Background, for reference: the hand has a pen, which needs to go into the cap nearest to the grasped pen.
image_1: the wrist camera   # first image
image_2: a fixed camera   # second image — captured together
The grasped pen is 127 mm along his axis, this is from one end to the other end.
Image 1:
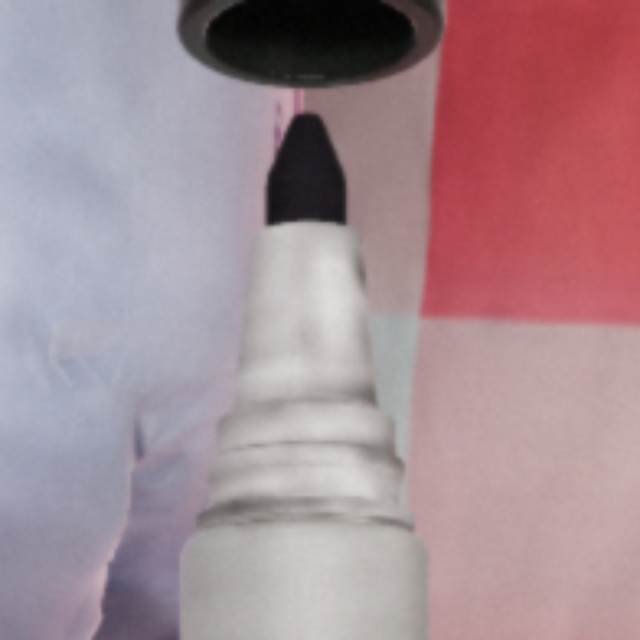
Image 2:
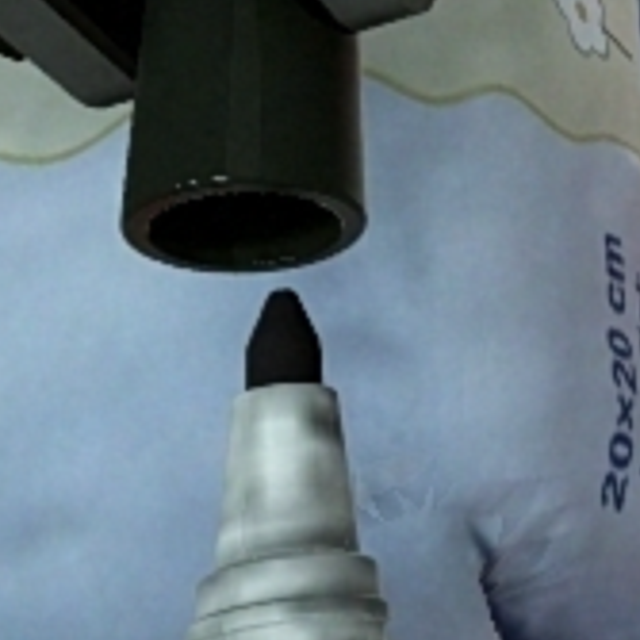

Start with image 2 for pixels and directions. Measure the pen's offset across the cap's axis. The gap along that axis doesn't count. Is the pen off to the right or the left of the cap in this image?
The right
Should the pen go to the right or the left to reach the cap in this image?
The left
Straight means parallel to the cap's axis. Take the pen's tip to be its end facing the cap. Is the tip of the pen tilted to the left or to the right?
The tip is tilted to the left.
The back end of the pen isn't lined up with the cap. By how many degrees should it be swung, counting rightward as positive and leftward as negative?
-2°
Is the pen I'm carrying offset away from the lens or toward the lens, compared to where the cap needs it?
It's offset away from the lens.
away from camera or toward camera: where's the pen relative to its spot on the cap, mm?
away from camera, 4 mm
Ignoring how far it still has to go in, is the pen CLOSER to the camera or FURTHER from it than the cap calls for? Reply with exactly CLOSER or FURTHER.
FURTHER
